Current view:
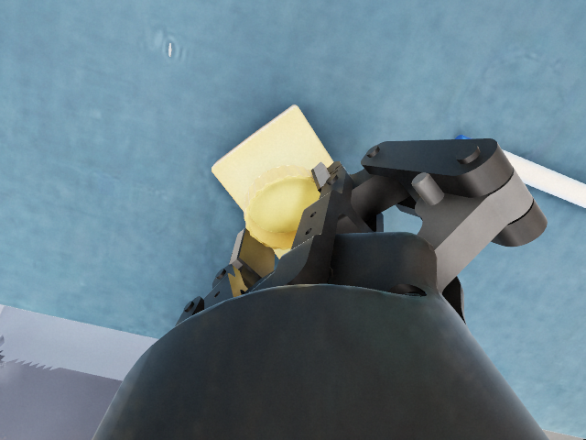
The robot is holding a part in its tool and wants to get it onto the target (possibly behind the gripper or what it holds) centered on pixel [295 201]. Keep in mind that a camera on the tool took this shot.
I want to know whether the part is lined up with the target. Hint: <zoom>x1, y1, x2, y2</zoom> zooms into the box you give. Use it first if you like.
<zoom>90, 0, 450, 360</zoom>
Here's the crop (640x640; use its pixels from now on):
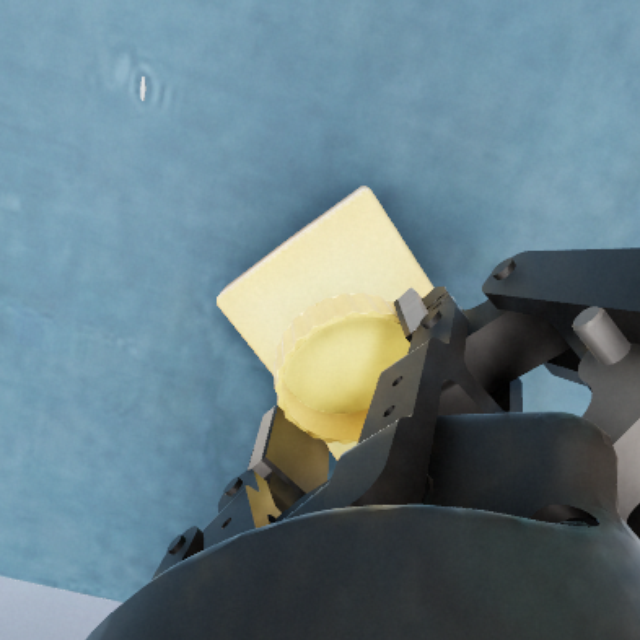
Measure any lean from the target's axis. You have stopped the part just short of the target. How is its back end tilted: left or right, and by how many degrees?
Right, 11°
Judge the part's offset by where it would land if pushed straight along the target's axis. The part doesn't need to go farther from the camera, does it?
Yes, it does.
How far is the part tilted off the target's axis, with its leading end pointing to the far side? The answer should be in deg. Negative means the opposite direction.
-16
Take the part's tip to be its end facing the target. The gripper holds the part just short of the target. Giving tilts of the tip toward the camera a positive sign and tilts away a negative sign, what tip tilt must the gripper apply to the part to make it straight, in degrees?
-16°
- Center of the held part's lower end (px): (348, 357)
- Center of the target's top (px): (366, 358)
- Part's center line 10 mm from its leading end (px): (354, 375)
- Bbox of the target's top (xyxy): [204, 183, 516, 500]
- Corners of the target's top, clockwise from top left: (204, 305), (366, 183), (516, 405), (366, 500)
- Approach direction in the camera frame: [-0.02, -0.36, 0.93]
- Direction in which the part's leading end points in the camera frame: [-0.22, -0.58, 0.79]
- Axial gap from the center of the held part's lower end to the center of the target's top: 37 mm
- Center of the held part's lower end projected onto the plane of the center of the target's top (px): (348, 325)
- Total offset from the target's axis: 14 mm
